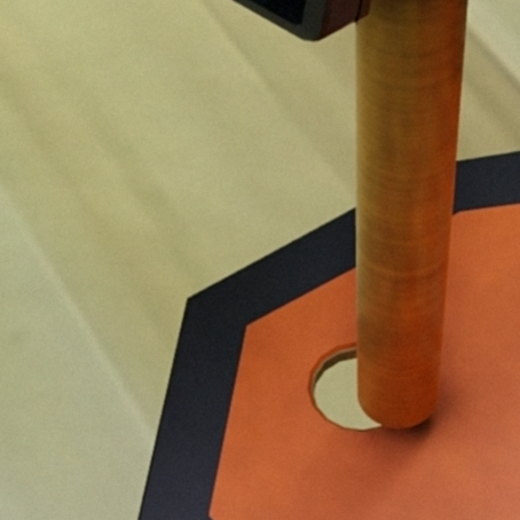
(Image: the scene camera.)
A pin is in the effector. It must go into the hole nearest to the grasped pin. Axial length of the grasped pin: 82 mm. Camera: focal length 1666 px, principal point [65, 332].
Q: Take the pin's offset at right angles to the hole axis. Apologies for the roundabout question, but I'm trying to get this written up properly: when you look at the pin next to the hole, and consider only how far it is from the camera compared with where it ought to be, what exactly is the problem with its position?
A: It's too close to the camera
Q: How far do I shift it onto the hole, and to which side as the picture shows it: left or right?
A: 3.8 mm to the left
